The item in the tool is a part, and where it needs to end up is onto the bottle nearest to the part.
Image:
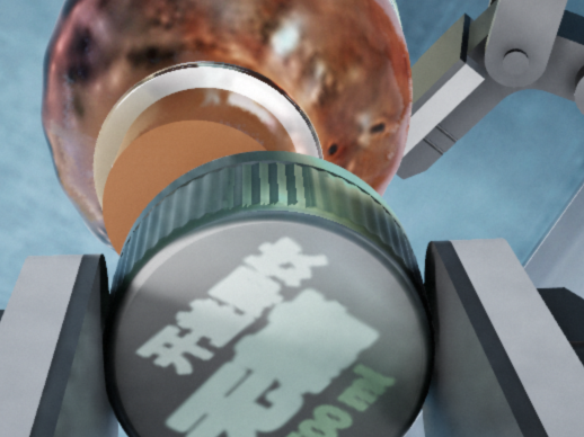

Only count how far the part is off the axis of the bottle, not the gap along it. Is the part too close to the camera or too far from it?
Too close
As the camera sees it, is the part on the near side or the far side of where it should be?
the near side
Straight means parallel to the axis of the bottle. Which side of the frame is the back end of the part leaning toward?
Right
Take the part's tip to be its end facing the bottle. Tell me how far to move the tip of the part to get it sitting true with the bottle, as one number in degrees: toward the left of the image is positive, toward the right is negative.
-4°
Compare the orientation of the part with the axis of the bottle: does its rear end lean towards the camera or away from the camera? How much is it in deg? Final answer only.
towards, 1°
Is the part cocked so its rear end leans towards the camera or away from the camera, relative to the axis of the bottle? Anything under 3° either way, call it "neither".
neither
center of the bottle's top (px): [197, 211]
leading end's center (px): [266, 292]
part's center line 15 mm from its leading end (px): [273, 362]
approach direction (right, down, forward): [0.01, -0.36, 0.93]
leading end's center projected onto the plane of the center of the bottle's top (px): [273, 171]
